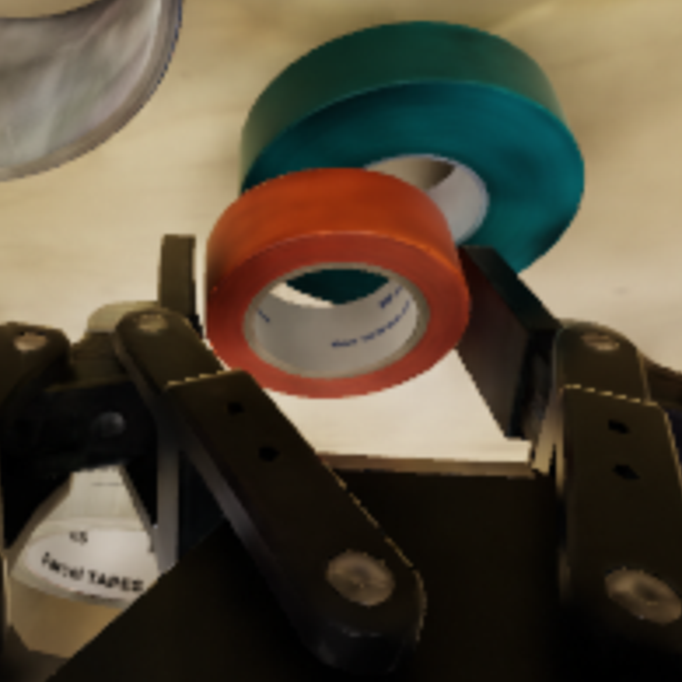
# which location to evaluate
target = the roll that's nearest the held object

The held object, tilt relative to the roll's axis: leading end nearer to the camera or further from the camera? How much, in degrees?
Further, 4 deg
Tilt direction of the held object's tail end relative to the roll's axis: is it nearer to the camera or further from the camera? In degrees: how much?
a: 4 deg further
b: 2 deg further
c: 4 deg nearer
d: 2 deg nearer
c
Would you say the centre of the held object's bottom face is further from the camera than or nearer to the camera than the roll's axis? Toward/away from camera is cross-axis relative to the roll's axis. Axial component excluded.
Further
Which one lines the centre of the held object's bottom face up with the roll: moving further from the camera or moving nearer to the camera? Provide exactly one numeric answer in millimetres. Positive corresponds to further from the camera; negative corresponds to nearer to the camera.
-1.8
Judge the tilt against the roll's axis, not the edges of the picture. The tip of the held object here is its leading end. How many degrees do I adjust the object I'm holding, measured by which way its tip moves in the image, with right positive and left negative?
3°
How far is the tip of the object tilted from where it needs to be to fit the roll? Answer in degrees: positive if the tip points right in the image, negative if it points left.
-3°
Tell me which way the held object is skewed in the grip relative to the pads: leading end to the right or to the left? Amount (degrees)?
0 deg
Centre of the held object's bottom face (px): (325, 257)
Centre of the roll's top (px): (404, 213)
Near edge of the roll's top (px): (396, 82)
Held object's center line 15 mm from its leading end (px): (332, 310)
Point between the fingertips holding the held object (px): (323, 275)
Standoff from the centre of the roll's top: 8.5 mm
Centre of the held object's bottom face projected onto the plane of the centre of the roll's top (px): (323, 228)
